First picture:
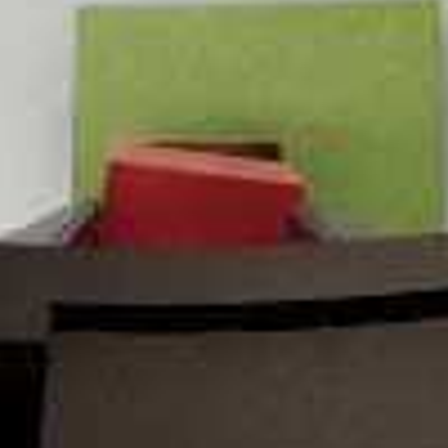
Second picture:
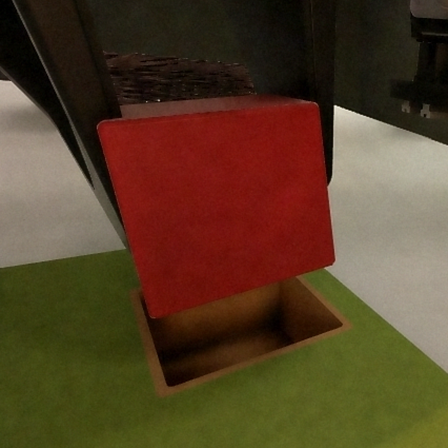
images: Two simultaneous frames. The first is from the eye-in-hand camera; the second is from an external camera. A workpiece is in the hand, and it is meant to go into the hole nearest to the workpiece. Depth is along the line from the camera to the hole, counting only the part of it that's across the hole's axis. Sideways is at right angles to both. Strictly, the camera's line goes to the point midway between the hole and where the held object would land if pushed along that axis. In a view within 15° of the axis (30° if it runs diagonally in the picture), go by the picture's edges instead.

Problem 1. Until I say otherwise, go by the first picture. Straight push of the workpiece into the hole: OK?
No. Swing the workpiece's tail end 8° left and 3° toward the top of the picture, pivoting on its leading end. Twist it 8° counterclockwise, as seen from its tail end. Then slide it straight in.
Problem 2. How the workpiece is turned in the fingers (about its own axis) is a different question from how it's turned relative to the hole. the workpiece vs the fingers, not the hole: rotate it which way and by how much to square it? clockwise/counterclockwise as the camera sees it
counterclockwise, 8°
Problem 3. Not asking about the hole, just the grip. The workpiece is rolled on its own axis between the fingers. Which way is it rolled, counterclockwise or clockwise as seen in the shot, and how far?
Clockwise, 8°
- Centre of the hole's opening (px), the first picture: (197, 225)
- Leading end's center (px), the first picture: (189, 235)
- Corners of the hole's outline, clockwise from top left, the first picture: (116, 141), (281, 142), (279, 307), (113, 303)
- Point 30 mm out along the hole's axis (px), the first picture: (171, 250)
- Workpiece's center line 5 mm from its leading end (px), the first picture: (189, 241)
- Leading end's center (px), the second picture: (237, 255)
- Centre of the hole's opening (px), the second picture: (238, 308)
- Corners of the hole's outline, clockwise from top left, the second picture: (137, 291), (279, 261), (344, 325), (167, 388)
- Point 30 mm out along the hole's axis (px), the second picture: (239, 159)
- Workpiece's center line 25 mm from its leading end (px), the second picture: (214, 124)
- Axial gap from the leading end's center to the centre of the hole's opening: 11 mm
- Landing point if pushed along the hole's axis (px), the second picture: (237, 307)
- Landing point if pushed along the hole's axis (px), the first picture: (197, 227)
